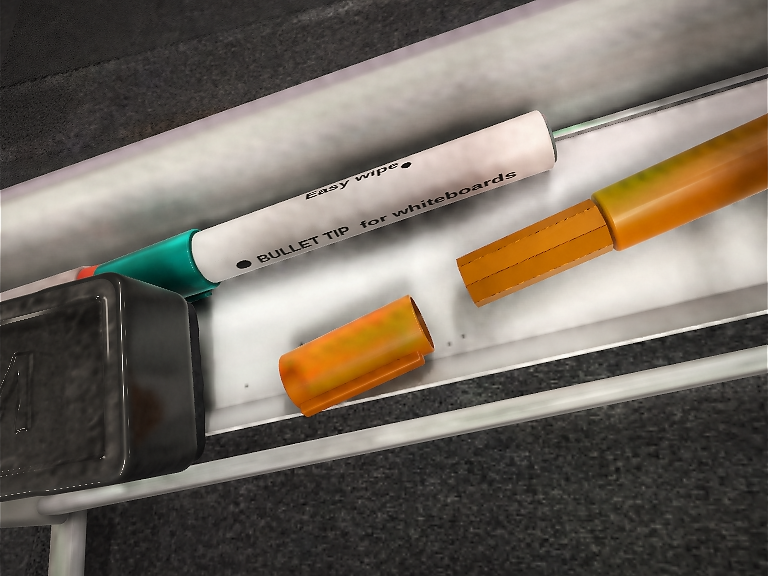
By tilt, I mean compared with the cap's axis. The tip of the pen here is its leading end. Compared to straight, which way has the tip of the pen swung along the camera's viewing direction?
Away from the camera
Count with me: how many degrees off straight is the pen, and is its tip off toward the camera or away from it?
6 degrees, away from the camera.
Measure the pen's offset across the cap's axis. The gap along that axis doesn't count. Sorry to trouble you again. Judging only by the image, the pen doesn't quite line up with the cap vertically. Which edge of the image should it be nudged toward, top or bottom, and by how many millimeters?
Bottom, 4.4 mm
